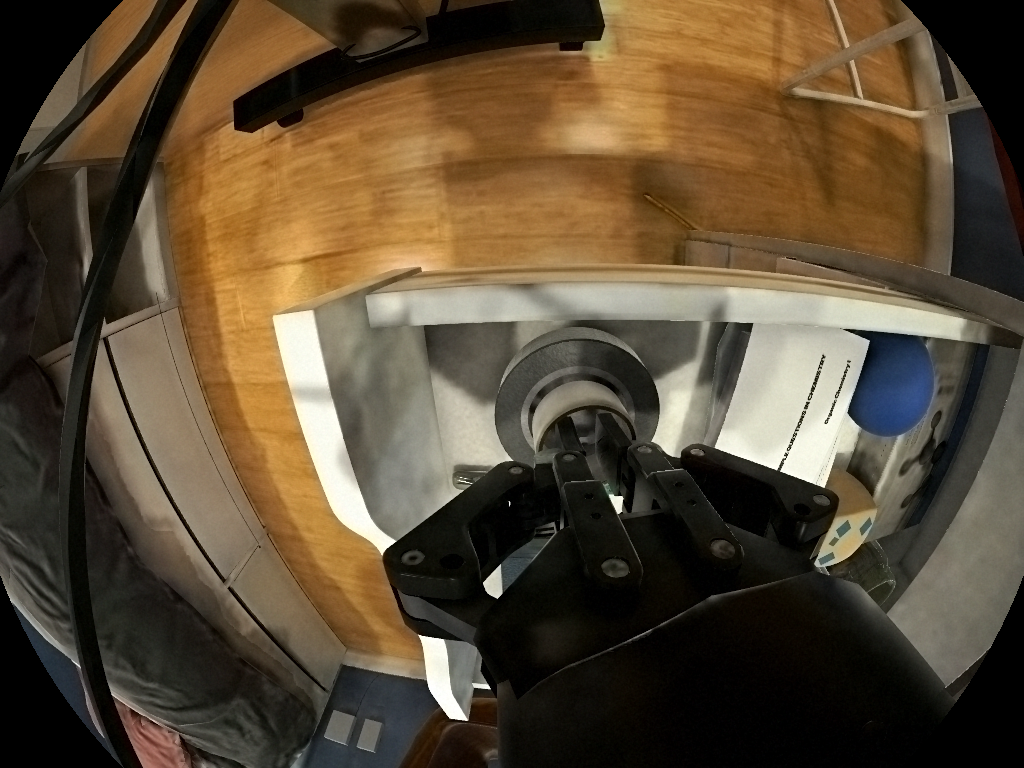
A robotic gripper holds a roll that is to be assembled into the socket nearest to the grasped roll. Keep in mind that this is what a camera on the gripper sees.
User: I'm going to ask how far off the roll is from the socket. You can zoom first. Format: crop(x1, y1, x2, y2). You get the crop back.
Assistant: crop(500, 310, 700, 510)
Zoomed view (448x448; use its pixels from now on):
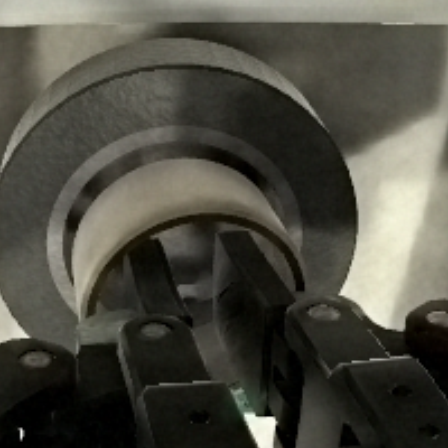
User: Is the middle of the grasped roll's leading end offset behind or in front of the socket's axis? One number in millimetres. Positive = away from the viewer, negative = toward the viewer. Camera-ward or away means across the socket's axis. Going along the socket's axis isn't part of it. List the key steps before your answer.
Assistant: Leading end at (176, 255), socket at (175, 246)
Gap along the axis ≈ 2.7 mm
Pushed straight in, it lands at (176, 249)
Its miss has a component of 2.9 px away from the viewer
Scale that way ≈ 4.05 px/mm
Offset = 2.9 / 4.05 = 0.7 mm
Answer: 0.7
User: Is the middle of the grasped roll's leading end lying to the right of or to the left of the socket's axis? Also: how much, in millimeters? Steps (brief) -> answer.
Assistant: Leading end at (176, 255), socket at (175, 246)
Gap along the axis ≈ 2.7 mm
Pushed straight in, it lands at (176, 249)
Its miss has a component of 0.0 px to the left
Scale that way ≈ 4.65 px/mm
Offset = 0.0 / 4.65 = 0.0 mm
Answer: 0.0 mm
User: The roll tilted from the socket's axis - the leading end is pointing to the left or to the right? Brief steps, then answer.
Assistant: Leading end at (176, 255)
20 mm back along its center line: (194, 306)
If it were straight, that would be at (184, 307)
The difference has a component of 10.8 px to the right
At about 5.21 px/mm, that's 10.8 / 5.21 = 2.1 mm
Its rear end leans asin(2.1 / 20) = 6° that way, so its leading end points to the left
Answer: Left
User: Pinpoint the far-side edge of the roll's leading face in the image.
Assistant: (188, 340)
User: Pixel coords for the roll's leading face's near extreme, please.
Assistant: (162, 160)
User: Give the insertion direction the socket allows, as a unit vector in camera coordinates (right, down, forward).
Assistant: [0.08, -0.40, 0.91]
